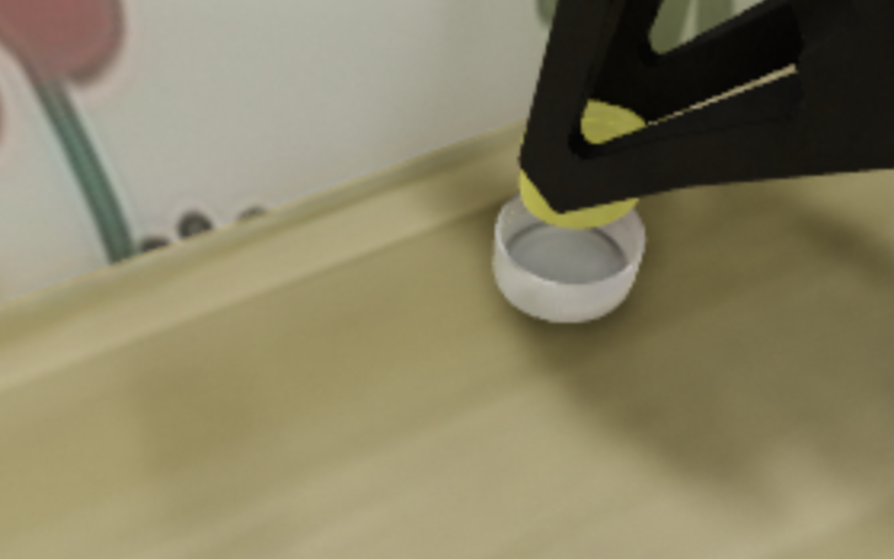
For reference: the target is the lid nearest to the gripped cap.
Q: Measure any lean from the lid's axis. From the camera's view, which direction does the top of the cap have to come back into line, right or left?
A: Right

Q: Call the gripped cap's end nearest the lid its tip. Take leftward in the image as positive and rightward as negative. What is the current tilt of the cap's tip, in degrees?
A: -4.0°

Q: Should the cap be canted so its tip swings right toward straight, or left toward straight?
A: Left
